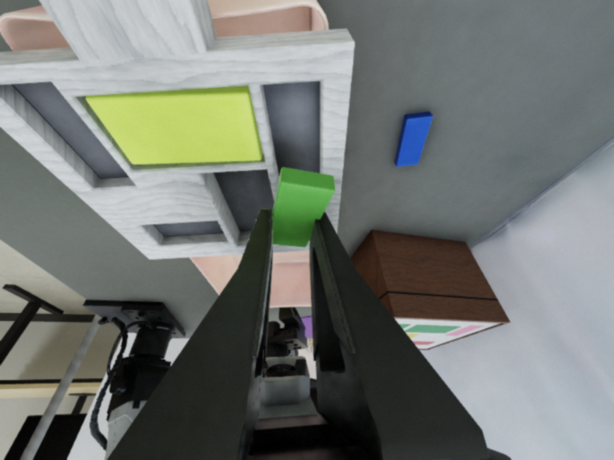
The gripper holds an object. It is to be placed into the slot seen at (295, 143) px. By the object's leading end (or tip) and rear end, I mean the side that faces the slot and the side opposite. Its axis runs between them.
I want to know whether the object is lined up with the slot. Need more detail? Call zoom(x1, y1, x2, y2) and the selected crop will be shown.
zoom(110, 0, 370, 260)
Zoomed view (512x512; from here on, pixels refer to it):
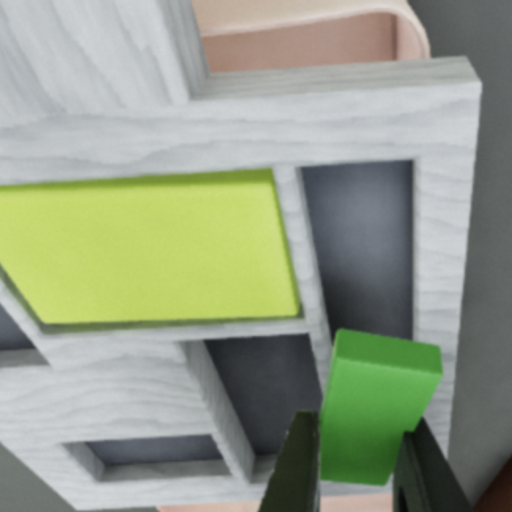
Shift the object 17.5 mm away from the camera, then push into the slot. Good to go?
No. That move goes the wrong way. Swing the object's rear end 6° toward the camera, pivoting on its leading end. Turn it 16° counterclockwise, as seen from its rear end. Shift the object 17.5 mm toward the camera. Then slide it straight in.
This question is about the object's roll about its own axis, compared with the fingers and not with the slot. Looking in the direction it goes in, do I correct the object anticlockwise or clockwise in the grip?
anticlockwise
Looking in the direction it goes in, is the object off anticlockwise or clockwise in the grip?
clockwise
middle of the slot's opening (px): (365,282)
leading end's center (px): (365,407)
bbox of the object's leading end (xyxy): [311, 325, 441, 462]
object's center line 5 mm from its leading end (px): (365,426)
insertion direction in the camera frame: [-0.04, -0.79, 0.62]
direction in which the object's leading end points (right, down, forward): [-0.02, -0.85, 0.53]
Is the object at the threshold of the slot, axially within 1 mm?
no
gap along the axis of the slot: 20.2 mm
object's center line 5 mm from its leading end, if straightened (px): (366,424)
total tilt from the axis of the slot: 6°
